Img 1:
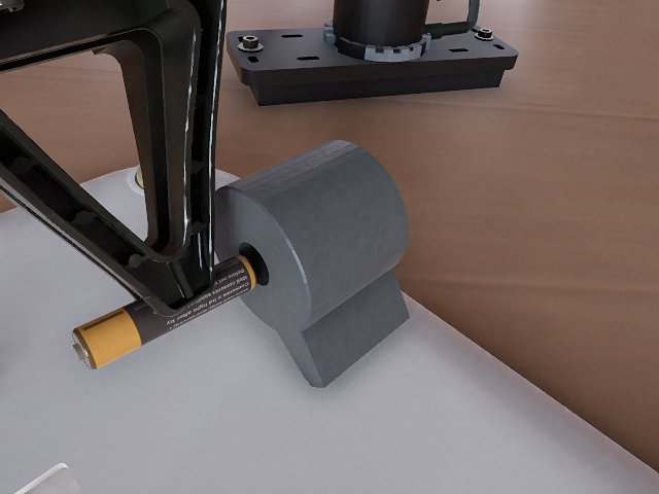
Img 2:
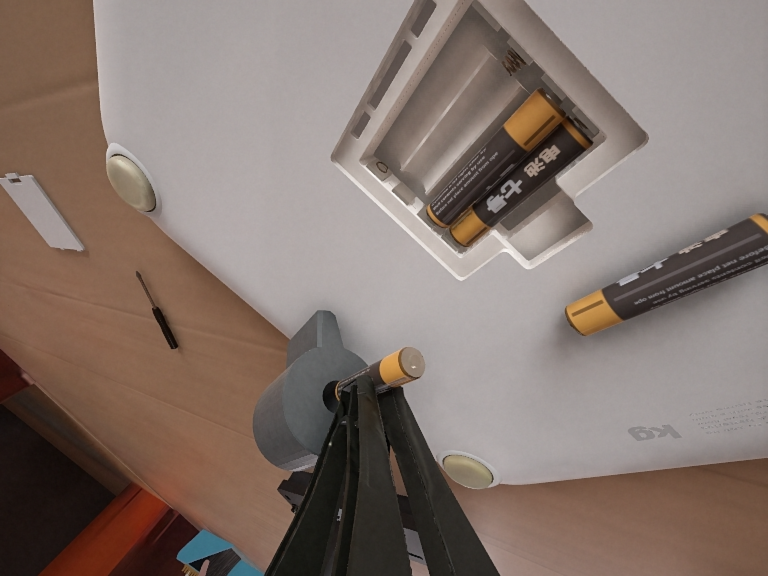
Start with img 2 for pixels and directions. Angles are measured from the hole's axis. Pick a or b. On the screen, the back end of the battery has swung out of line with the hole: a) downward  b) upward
a

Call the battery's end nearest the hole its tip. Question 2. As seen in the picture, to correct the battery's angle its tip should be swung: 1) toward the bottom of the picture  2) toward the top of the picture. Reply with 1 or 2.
1

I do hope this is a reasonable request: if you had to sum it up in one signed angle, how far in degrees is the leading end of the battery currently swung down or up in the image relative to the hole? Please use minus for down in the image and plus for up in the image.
+3°

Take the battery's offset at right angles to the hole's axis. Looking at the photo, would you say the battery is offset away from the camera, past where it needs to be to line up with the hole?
Yes

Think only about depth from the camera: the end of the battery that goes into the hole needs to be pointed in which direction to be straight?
Toward the camera

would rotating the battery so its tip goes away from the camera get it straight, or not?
no

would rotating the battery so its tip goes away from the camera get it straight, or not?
no
